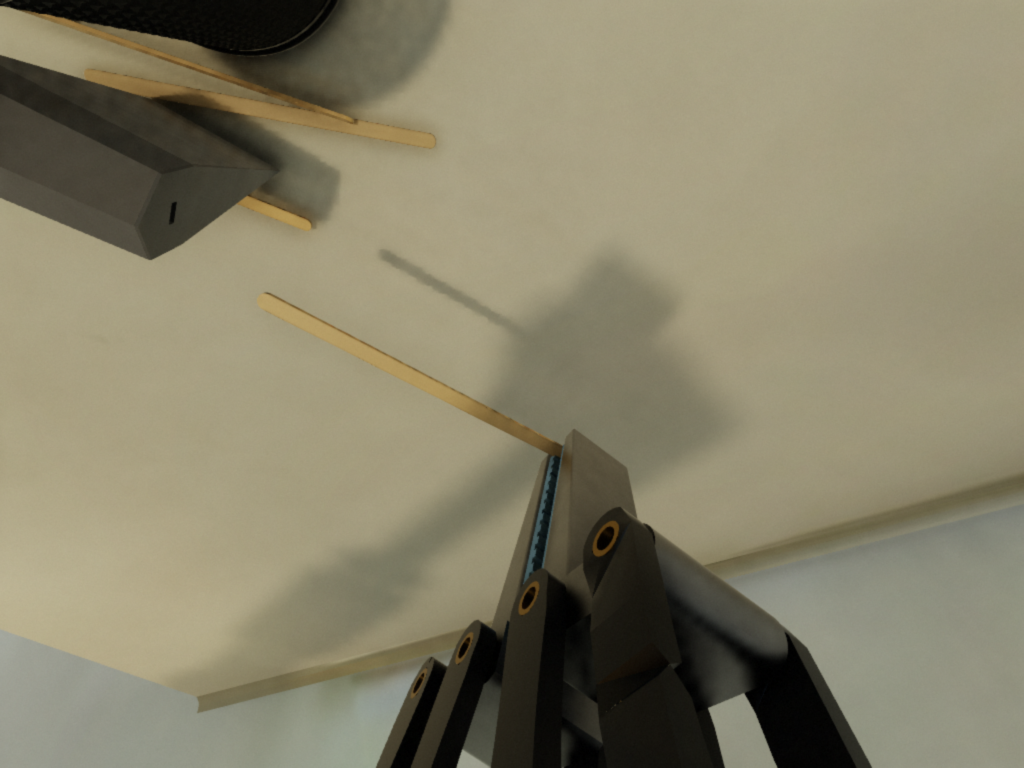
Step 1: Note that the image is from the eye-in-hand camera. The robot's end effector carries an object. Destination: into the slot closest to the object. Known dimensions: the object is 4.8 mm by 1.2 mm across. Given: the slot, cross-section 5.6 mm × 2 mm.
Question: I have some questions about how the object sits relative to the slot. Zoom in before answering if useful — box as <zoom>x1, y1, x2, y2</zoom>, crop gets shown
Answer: <zoom>100, 110, 430, 440</zoom>
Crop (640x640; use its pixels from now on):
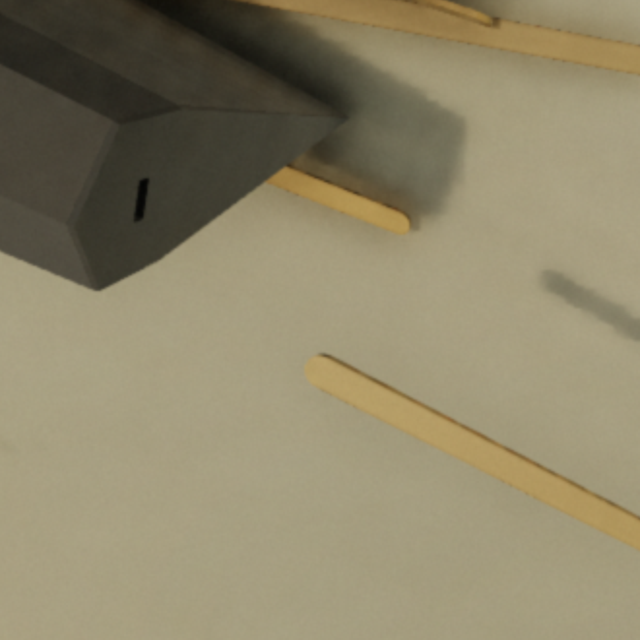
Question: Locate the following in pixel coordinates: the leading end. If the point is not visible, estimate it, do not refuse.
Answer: (307, 363)
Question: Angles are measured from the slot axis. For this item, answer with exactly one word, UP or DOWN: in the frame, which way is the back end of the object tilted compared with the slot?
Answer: DOWN
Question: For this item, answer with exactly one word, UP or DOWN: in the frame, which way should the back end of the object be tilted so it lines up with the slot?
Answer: UP
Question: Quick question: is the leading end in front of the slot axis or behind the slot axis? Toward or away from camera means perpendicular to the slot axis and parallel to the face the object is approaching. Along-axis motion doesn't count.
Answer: behind
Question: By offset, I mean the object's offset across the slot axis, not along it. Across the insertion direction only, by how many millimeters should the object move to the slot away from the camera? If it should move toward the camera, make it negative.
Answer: -1.5 mm
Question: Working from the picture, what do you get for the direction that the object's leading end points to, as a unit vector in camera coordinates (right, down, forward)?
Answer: [-0.83, -0.46, -0.32]
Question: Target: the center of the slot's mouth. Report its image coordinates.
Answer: (141, 200)
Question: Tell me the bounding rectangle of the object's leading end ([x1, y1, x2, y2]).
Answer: [299, 347, 315, 378]
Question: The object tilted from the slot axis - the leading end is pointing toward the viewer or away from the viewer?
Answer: away
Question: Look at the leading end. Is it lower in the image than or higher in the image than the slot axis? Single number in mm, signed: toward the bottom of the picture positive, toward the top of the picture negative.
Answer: 10.4
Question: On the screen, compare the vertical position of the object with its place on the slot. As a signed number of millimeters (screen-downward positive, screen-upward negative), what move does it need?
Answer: -10.4 mm
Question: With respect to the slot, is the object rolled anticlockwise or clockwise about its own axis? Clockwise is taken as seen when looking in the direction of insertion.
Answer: clockwise
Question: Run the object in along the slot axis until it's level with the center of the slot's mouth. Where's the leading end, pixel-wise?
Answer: (111, 279)
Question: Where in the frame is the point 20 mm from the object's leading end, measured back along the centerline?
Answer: (452, 437)
